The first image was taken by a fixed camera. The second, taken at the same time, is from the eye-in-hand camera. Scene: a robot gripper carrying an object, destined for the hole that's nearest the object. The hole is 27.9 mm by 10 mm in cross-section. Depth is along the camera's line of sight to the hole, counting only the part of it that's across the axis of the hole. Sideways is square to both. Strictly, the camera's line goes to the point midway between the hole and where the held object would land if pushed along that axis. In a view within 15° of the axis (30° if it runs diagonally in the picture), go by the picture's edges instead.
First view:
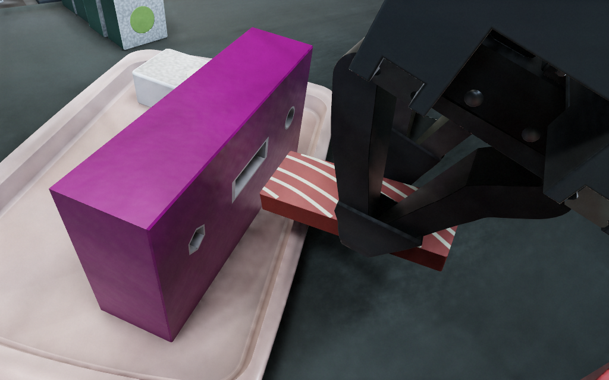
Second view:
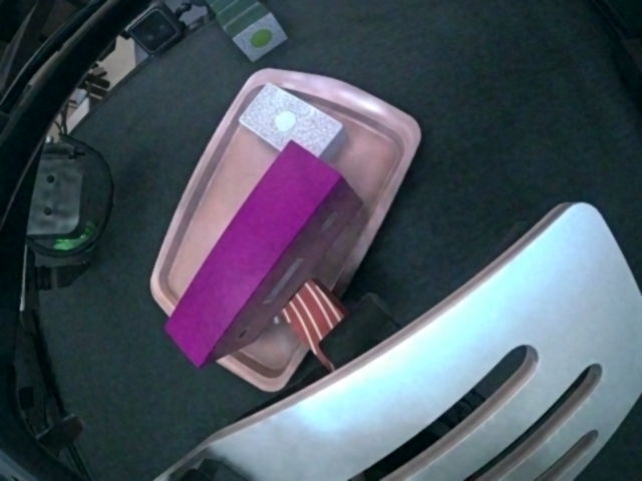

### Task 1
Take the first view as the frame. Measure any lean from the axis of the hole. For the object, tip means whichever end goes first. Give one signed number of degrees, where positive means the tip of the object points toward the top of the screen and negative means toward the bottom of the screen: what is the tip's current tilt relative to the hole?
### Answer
-2.4
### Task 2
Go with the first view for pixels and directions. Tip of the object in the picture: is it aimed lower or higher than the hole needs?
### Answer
lower
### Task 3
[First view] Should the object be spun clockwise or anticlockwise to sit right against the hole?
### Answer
clockwise
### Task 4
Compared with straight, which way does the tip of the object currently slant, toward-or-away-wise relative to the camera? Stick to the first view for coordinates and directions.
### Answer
Away from the camera
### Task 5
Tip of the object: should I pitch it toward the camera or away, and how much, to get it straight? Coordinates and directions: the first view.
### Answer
Toward, 9.2°
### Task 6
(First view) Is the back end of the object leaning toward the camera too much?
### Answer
Yes
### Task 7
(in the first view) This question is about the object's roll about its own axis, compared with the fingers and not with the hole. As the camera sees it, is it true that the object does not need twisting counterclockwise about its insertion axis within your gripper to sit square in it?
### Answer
Yes
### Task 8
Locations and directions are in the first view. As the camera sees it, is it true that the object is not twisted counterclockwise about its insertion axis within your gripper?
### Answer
No
